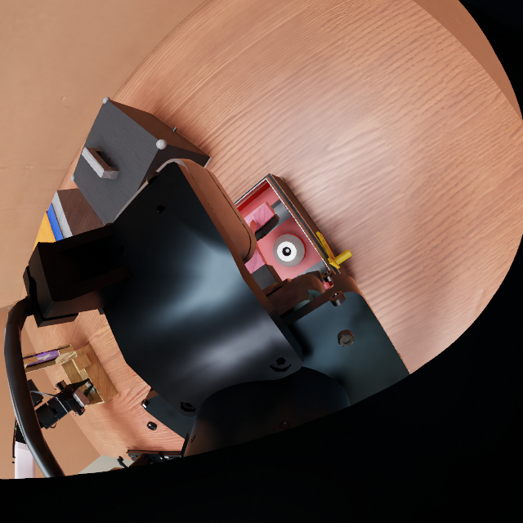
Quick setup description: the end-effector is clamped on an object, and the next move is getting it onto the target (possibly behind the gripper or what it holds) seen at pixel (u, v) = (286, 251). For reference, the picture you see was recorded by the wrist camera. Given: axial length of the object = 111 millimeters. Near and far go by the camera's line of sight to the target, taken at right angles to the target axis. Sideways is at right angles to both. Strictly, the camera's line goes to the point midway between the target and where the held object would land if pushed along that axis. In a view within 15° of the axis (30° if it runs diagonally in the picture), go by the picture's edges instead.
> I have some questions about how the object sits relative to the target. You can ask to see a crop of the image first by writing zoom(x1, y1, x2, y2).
zoom(210, 200, 340, 330)
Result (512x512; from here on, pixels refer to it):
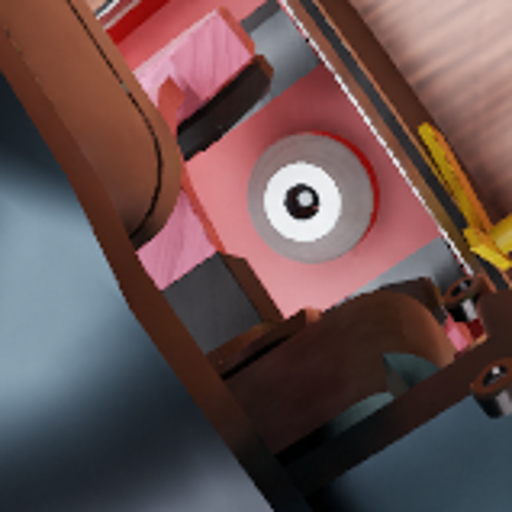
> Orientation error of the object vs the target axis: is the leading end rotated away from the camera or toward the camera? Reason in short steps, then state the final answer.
Leading end at (286, 209)
50 mm back along its center line: (281, 276)
If it were straight, that would be at (220, 241)
The difference has a component of 36.0 px toward the camera
At about 4.18 px/mm, that's 36.0 / 4.18 = 8.6 mm
Its back end leans asin(8.6 / 50) = 10° that way, so its leading end points away from the camera
So: Away
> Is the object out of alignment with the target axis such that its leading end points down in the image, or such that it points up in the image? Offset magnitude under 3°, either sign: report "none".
Up
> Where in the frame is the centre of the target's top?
(302, 202)
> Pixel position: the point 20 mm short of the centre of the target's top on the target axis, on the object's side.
(281, 212)
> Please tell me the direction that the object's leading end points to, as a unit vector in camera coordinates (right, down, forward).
[0.10, -0.32, 0.94]
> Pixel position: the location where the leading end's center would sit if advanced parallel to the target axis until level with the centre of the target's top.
(303, 201)
